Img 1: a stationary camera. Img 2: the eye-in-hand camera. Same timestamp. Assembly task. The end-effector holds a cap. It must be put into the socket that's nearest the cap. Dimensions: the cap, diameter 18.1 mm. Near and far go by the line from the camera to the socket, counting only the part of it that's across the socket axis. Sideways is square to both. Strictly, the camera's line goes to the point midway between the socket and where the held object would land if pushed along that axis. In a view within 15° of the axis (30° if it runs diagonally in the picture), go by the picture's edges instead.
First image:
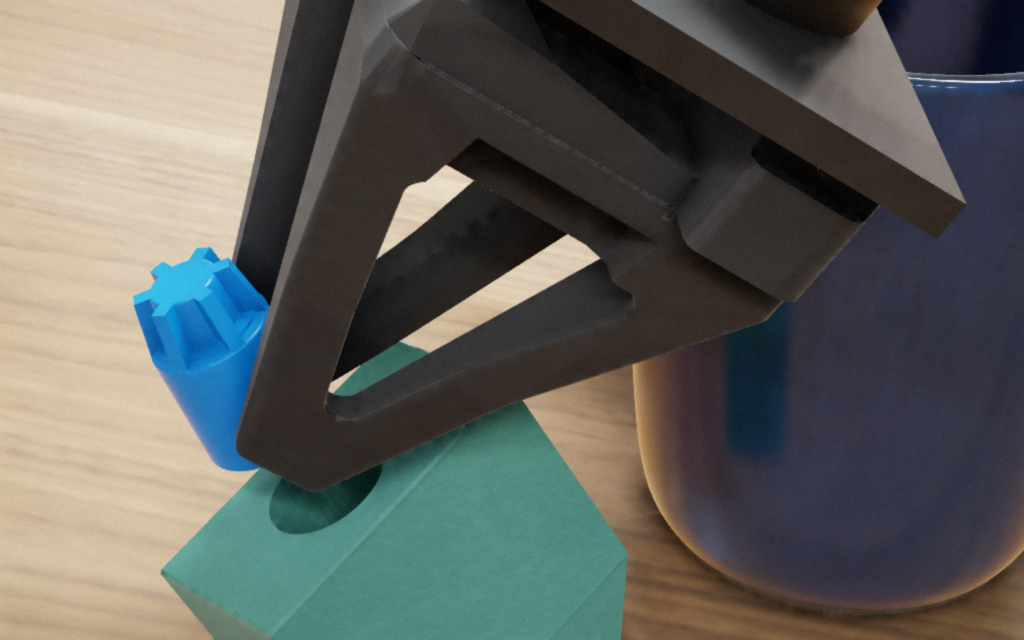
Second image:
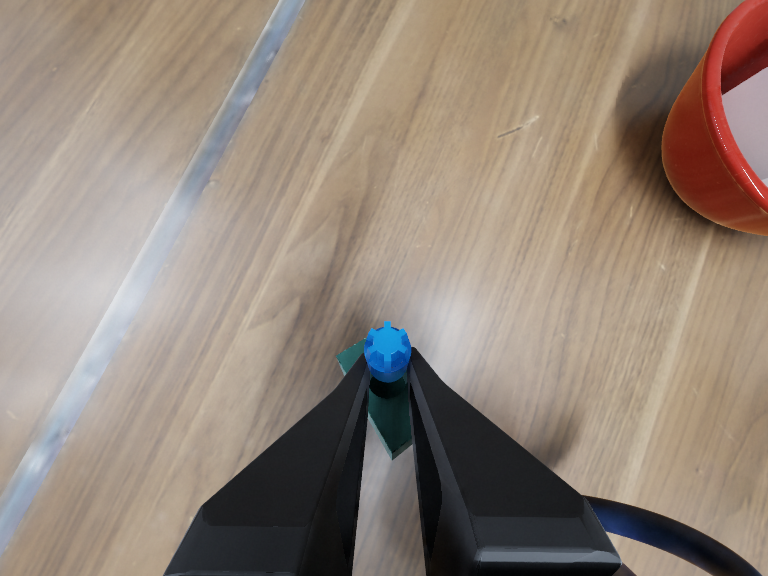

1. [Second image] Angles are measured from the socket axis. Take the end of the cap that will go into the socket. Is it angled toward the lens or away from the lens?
Away from the lens
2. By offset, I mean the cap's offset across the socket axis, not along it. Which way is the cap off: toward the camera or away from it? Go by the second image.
Away from the camera, 2.5 mm.
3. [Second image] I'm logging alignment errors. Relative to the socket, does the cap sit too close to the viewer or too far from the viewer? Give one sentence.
It sits too far from the viewer.
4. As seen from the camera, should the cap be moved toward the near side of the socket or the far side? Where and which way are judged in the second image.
near
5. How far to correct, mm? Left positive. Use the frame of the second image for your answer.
0.6 mm
